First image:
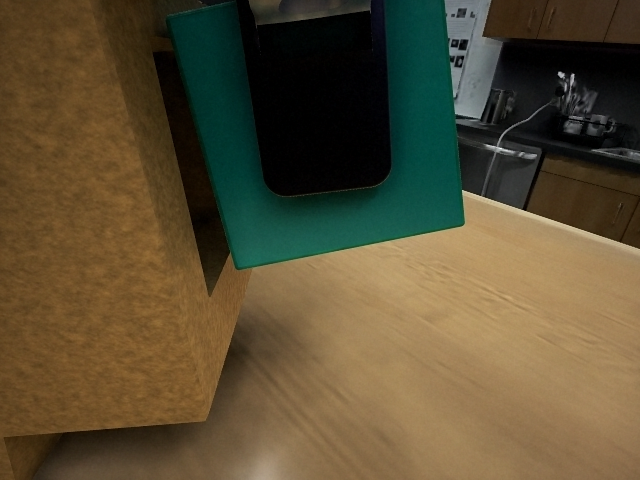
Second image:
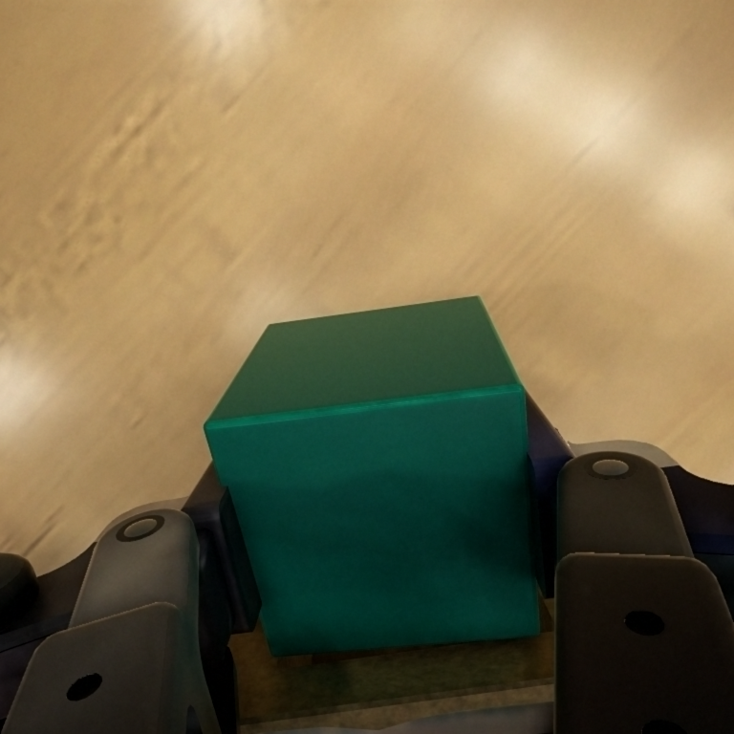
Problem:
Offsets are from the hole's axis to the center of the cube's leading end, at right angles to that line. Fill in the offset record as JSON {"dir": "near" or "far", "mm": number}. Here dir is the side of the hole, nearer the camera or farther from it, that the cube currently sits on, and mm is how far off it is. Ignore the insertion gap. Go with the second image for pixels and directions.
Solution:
{"dir": "near", "mm": 2.1}
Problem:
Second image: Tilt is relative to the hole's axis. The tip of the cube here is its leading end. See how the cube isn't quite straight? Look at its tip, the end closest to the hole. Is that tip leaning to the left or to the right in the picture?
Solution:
Right
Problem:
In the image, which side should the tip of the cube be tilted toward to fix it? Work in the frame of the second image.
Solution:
Left
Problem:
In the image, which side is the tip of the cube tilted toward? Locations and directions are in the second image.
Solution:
Right
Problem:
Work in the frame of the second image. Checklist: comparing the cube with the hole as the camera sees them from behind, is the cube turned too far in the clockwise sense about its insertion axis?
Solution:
Yes
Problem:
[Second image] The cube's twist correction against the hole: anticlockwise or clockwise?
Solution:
The twist correction is anticlockwise.
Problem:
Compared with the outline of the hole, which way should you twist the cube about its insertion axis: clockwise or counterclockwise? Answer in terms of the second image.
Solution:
Twist it counterclockwise.
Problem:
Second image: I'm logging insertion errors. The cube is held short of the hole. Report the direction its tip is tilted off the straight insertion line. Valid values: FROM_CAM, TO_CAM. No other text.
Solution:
FROM_CAM
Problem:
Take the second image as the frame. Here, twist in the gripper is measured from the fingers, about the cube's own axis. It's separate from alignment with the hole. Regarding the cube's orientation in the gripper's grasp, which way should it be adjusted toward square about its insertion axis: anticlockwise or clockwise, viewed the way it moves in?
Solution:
Anticlockwise
